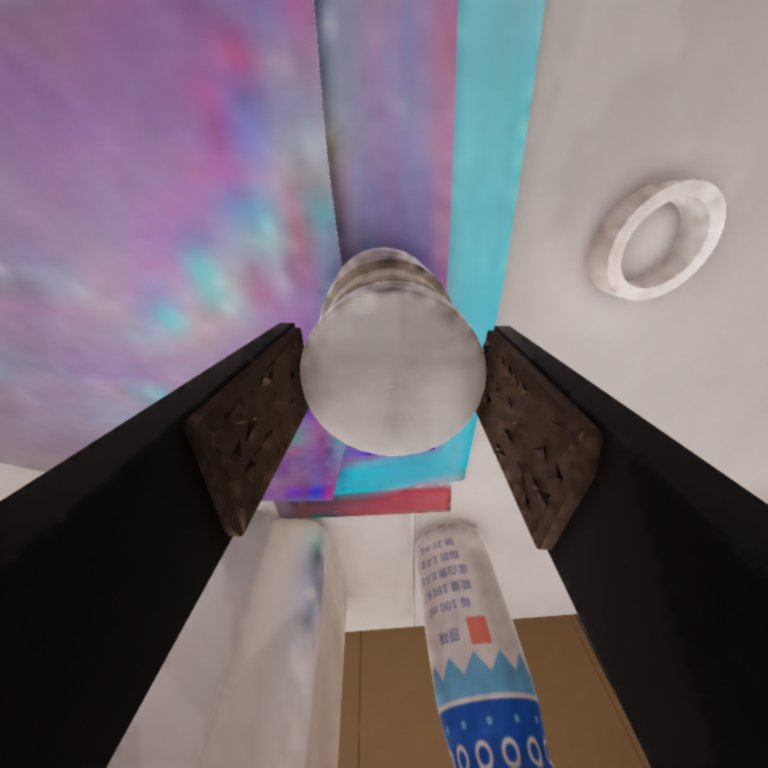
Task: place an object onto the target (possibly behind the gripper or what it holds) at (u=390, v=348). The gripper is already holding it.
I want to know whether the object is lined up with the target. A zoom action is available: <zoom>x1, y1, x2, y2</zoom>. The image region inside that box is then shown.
<zoom>240, 210, 530, 500</zoom>
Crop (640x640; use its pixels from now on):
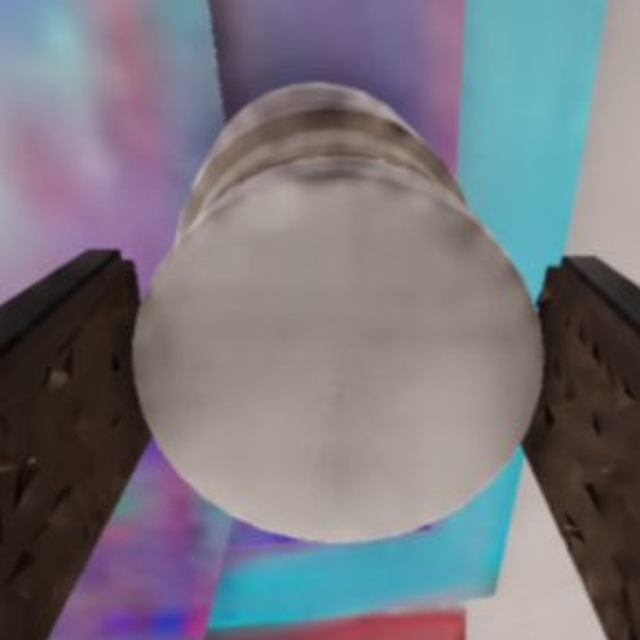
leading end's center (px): [336, 338]
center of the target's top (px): [331, 304]
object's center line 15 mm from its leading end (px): [335, 388]
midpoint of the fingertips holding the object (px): [335, 351]
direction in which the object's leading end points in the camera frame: [0.04, -0.47, 0.88]
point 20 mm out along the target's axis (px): [342, 373]
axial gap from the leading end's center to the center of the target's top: 6.7 mm
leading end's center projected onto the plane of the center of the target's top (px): [333, 317]
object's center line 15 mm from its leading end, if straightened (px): [345, 395]

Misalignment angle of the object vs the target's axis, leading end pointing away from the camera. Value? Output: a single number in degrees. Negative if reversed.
5

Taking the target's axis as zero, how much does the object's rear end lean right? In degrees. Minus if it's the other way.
-4

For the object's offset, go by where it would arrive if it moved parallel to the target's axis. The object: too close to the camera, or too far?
Too far
